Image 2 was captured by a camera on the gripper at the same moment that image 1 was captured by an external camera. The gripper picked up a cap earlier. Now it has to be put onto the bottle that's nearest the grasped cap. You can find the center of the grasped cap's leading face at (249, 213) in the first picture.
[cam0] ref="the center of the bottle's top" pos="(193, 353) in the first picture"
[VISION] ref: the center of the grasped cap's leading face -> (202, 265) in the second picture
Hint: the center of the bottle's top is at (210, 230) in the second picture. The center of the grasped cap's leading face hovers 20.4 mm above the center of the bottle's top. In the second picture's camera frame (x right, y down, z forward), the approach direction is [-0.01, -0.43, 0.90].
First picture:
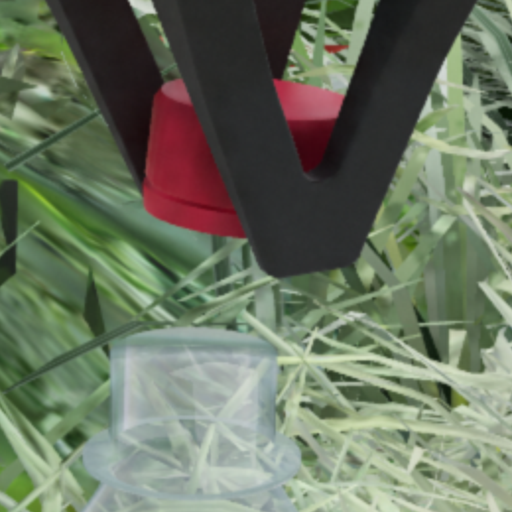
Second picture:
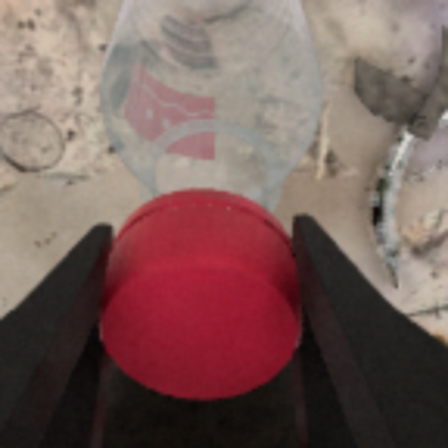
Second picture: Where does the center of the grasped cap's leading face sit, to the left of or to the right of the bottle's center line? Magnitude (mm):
left, 1.4 mm

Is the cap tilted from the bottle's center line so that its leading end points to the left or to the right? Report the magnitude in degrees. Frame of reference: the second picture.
right, 1°

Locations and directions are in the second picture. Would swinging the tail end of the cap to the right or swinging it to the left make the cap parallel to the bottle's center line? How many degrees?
right, 1°

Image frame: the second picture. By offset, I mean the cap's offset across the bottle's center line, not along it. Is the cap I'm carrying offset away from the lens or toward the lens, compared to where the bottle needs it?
It's offset toward the lens.

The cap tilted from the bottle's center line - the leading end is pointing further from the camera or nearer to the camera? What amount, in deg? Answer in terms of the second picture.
further, 5°
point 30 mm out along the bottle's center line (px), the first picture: (196, 159)
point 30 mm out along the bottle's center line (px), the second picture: (210, 342)
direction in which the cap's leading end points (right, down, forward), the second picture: [0.00, -0.35, 0.94]
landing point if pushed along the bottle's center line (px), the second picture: (203, 194)
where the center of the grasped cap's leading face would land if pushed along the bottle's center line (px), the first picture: (246, 343)

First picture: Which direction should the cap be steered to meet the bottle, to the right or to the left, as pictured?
It should be steered to the left.

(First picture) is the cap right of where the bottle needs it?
yes
